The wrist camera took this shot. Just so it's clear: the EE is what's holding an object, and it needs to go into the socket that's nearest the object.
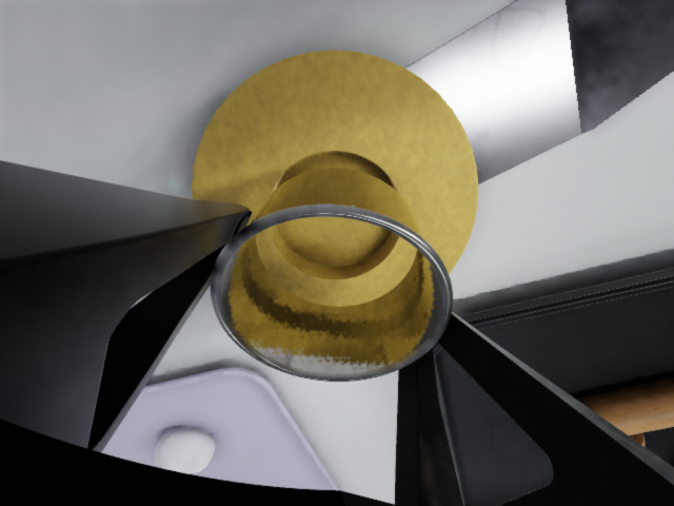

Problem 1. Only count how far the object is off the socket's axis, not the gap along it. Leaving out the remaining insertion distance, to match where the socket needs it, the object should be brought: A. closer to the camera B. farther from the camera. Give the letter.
A
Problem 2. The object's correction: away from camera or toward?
Toward the camera.
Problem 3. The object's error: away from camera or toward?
Away from the camera.
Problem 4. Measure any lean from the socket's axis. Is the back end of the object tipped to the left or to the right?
left
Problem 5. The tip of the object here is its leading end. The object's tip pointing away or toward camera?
toward
